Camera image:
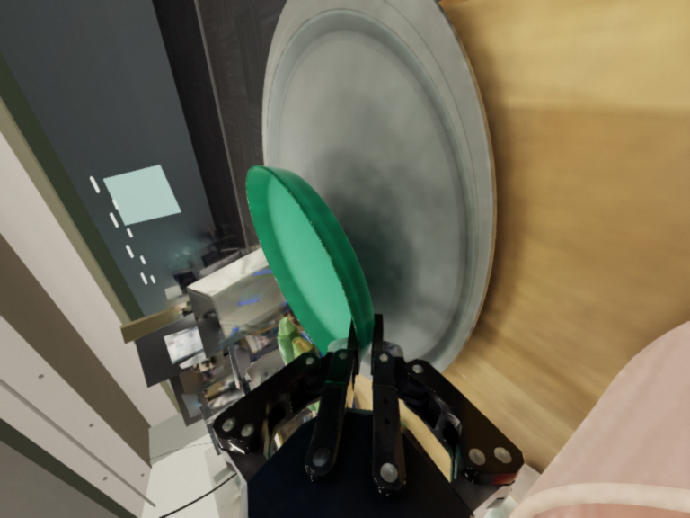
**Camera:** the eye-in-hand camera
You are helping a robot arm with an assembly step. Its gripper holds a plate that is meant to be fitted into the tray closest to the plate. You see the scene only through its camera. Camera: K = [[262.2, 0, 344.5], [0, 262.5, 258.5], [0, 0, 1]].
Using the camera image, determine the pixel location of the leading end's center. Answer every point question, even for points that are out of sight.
x=314, y=264
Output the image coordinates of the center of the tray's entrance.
x=326, y=231
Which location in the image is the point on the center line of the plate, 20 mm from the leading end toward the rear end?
x=295, y=273
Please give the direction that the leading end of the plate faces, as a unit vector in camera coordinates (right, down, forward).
[0.81, -0.41, 0.42]
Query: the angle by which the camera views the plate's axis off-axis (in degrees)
71.6°
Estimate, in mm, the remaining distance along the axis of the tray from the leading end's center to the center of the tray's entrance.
29.4 mm
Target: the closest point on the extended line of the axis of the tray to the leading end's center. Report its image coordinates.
x=299, y=238
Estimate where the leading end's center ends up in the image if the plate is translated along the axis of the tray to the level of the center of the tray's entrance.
x=341, y=254
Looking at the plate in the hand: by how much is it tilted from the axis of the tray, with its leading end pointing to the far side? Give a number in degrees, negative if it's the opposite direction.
-2.8
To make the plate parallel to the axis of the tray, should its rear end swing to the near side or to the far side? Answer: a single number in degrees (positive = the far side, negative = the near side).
-2.8
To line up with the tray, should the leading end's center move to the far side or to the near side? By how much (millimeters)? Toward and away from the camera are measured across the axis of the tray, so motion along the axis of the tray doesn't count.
Can't tell exactly from this view: somewhere between 11.0 mm to the far side and 21.0 mm to the far side. I'd look again from closer, or from another side.
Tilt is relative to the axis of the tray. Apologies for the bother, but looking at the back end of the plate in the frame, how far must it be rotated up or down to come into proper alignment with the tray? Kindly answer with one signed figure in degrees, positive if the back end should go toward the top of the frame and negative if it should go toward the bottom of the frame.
+7.1°
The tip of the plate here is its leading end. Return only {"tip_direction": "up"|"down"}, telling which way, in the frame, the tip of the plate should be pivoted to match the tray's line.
{"tip_direction": "down"}
